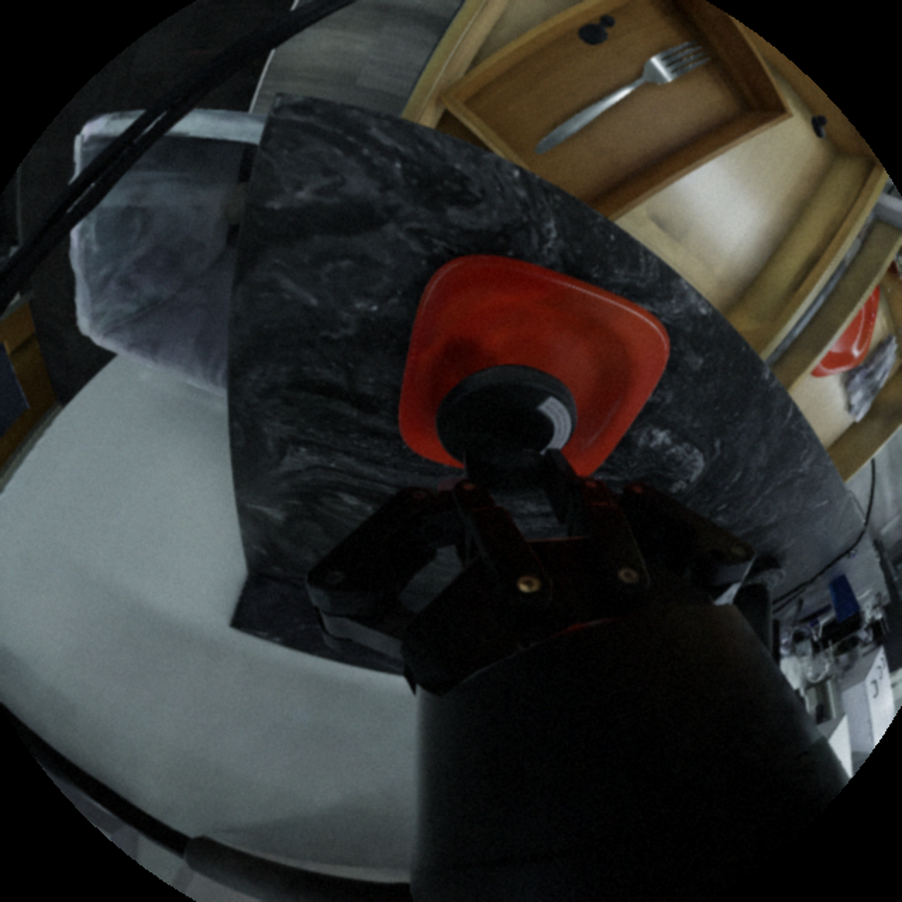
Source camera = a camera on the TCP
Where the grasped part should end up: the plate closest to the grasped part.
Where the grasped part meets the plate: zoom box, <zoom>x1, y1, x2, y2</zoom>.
<zoom>280, 210, 740, 670</zoom>
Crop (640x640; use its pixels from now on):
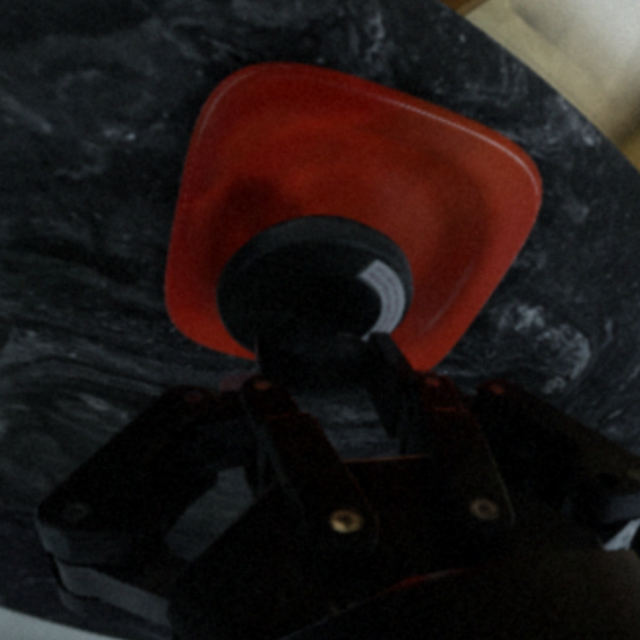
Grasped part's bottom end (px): [313, 281]
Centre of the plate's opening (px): [347, 261]
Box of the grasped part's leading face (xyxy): [227, 215, 396, 333]
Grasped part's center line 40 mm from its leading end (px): [325, 367]
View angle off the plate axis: 36.8 degrees
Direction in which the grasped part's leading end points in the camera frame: [-0.01, -0.79, 0.61]
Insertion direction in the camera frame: [0.07, -0.70, 0.71]
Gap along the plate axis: 20 mm
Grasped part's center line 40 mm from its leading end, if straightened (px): [317, 357]
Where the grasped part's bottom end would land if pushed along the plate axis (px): [311, 251]
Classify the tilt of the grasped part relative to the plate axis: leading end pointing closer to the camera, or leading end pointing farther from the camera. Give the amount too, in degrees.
Closer, 8.4 degrees
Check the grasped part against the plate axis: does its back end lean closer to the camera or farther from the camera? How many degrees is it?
Farther, 8.4 degrees
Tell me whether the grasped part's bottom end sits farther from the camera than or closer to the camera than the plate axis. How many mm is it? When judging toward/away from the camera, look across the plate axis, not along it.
Closer, 7 mm
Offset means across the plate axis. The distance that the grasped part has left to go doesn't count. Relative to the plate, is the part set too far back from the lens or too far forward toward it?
Too far forward toward the lens, 7 mm.
